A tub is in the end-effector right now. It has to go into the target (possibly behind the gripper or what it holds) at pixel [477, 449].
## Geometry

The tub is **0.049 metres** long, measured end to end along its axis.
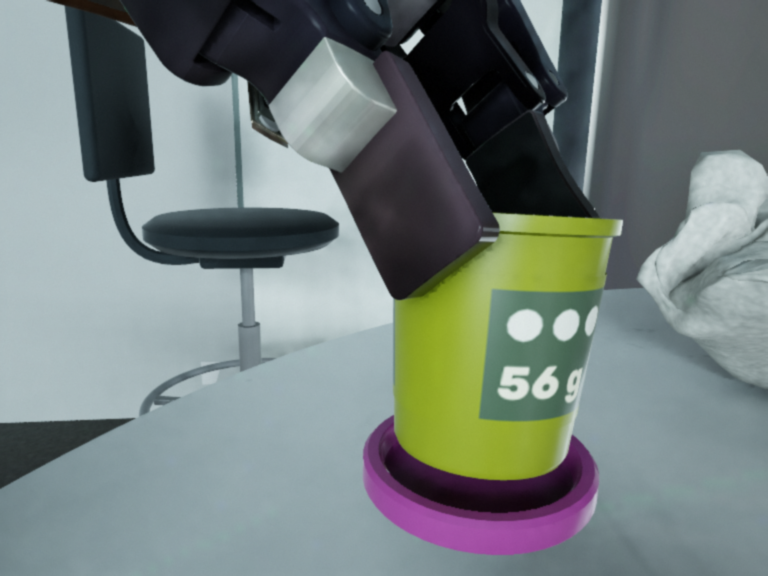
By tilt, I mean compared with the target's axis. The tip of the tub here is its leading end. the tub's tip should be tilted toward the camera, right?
no
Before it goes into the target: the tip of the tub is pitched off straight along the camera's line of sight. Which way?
Toward the lens
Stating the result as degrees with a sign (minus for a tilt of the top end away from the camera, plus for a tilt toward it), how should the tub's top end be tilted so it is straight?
+6°
